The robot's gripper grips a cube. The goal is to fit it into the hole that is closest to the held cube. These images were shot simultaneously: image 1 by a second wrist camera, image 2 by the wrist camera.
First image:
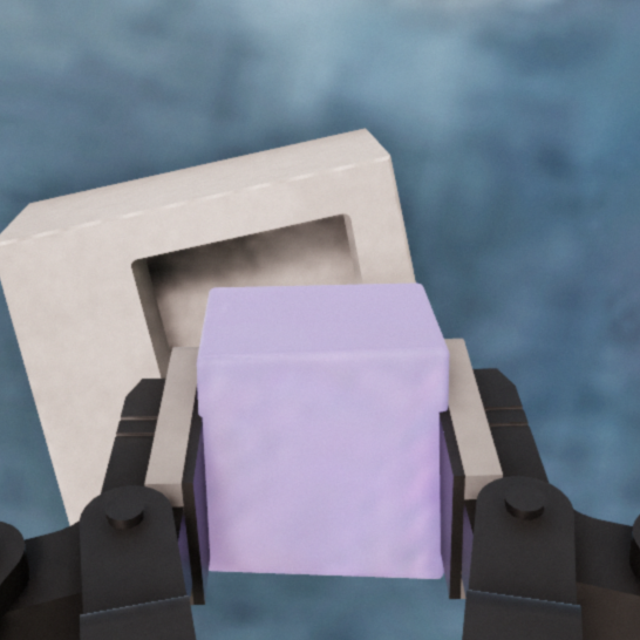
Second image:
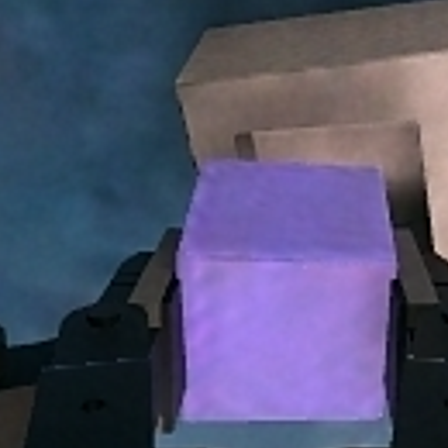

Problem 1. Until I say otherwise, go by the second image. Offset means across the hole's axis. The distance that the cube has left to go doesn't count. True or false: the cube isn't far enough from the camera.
True
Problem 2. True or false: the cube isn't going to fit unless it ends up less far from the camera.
False
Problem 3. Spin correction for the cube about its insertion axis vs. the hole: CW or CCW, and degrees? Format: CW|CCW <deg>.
CCW 10.4
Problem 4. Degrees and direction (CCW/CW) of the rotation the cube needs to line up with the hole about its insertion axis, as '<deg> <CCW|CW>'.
10.4 CCW
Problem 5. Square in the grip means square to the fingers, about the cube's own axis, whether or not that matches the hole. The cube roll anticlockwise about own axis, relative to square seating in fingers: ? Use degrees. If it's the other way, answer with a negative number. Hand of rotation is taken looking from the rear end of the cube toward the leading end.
-0.4
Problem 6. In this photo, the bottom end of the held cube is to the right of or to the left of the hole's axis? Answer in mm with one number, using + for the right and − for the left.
-10
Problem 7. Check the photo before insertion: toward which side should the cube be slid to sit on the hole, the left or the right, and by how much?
The right, 10 mm
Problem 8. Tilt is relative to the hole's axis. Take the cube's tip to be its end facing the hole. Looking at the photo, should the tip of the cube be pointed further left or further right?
It should be pointed further right.
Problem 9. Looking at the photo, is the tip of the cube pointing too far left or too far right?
It's pointing too far left.
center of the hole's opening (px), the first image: (262, 338)
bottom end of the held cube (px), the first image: (318, 379)
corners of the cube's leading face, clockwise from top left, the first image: (209, 286), (422, 281), (423, 469), (218, 473)
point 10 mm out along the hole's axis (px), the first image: (264, 355)
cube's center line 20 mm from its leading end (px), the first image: (319, 424)
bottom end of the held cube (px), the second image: (290, 232)
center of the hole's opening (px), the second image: (336, 202)
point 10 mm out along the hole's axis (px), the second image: (335, 225)
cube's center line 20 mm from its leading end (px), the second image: (288, 290)
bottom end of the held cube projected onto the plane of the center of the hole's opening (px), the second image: (297, 191)
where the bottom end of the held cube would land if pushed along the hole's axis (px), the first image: (311, 347)
